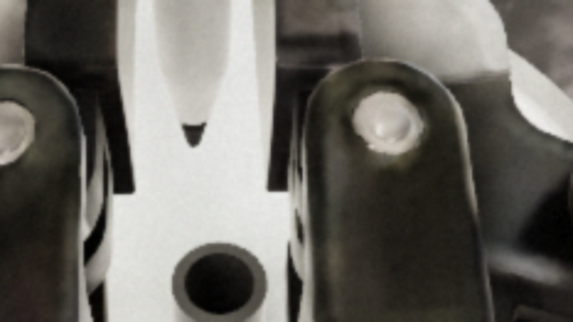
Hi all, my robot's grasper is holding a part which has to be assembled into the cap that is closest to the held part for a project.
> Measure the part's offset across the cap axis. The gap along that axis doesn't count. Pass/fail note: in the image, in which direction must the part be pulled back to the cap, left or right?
Right

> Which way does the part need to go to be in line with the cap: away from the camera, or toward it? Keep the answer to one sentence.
It needs to go toward the camera.
